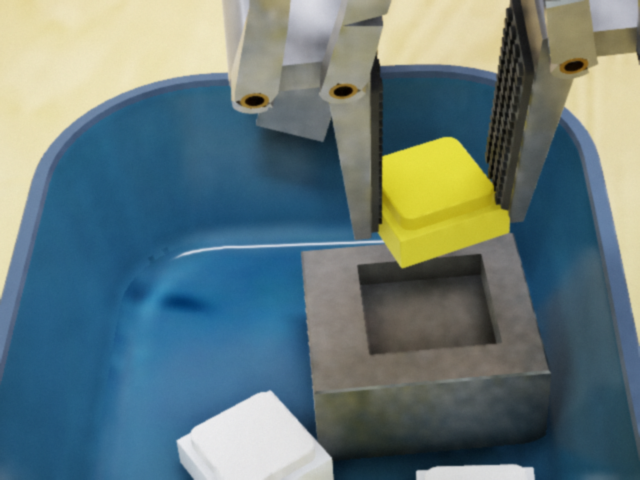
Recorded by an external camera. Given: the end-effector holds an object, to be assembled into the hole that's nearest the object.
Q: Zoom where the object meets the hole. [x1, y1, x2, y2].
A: [270, 110, 580, 420]
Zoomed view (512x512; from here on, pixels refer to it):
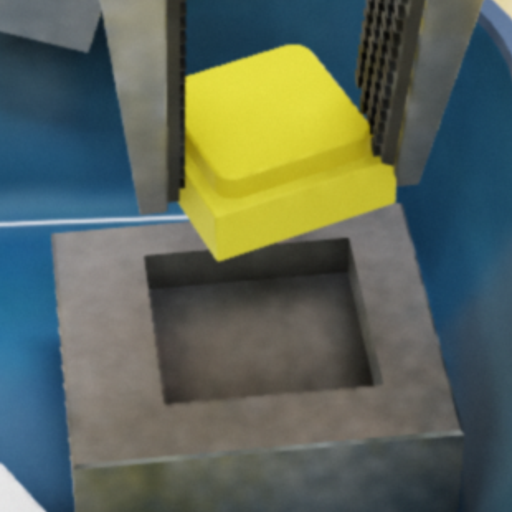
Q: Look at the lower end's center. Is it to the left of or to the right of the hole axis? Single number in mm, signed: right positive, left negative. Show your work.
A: Lower end at (265, 174), hole at (259, 318)
Gap along the axis ≈ 31.2 mm
Pushed straight in, it lands at (265, 312)
Its miss has a component of 5.7 px right
Scale that way ≈ 5.85 px/mm
Offset = 5.7 / 5.85 = 1.0 mm
Answer: 1.0
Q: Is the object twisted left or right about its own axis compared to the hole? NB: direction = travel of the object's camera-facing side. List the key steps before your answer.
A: Across its lower end, its midline runs from (177, 203) to (351, 146)
Matched to the hole, that would run from (169, 184) to (360, 164)
So it's rolled about 18° right
Answer: Right
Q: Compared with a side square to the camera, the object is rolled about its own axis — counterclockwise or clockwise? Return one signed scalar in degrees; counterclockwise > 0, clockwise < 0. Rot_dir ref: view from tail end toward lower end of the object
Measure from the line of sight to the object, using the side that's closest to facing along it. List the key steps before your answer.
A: Across its lower end, its midline runs from (177, 203) to (351, 146)
Square to the camera, that would run from (169, 176) to (362, 172)
So it's rolled about 24° counterclockwise
Answer: 24
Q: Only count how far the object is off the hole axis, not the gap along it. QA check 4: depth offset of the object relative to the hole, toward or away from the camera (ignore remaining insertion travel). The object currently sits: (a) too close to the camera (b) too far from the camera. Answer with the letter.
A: b
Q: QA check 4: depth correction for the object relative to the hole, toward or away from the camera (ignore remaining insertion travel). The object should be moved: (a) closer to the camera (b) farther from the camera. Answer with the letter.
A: a
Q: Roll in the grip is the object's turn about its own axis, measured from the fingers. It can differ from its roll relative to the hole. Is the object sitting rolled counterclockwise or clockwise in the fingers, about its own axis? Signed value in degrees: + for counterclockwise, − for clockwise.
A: 17
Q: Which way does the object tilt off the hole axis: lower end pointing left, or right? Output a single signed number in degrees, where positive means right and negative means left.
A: 1
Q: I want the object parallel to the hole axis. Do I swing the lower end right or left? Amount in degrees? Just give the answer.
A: Left, 1°
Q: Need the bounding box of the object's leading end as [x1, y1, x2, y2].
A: [139, 92, 396, 263]
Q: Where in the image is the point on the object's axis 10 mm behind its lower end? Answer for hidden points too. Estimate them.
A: (264, 127)
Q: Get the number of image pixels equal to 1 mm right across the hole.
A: 5.9
